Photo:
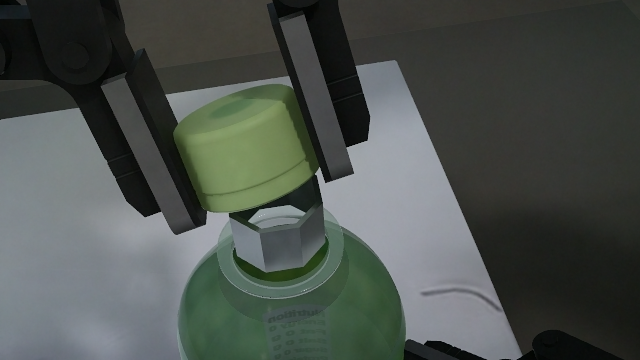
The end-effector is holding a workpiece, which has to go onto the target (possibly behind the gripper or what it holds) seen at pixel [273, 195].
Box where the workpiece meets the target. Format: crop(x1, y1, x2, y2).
crop(170, 70, 420, 320)
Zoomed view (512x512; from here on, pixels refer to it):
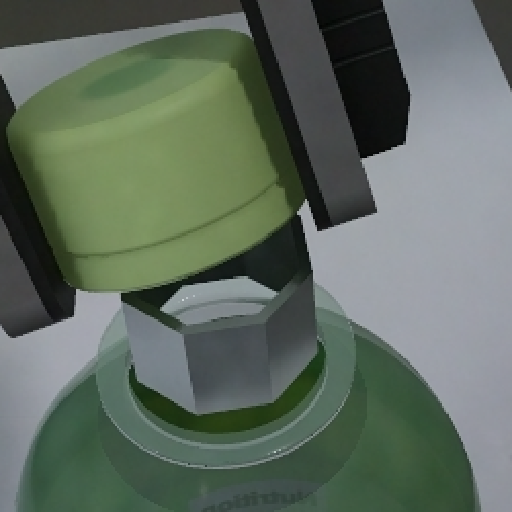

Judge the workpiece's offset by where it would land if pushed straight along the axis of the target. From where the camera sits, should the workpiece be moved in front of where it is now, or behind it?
behind

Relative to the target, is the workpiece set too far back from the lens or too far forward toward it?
Too far forward toward the lens, 2.4 mm.

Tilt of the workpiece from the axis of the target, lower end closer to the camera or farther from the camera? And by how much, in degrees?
Closer, 24.2 degrees

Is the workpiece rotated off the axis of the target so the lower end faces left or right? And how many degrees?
Right, 12.3 degrees

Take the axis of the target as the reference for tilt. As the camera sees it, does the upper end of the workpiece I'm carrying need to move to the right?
Yes
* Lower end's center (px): (185, 225)
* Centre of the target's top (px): (212, 256)
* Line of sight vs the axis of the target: 43.5 degrees
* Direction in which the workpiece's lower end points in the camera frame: [0.31, 0.87, 0.38]
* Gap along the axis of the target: 8.3 mm
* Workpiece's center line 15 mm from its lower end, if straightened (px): (169, 124)
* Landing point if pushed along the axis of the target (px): (193, 275)
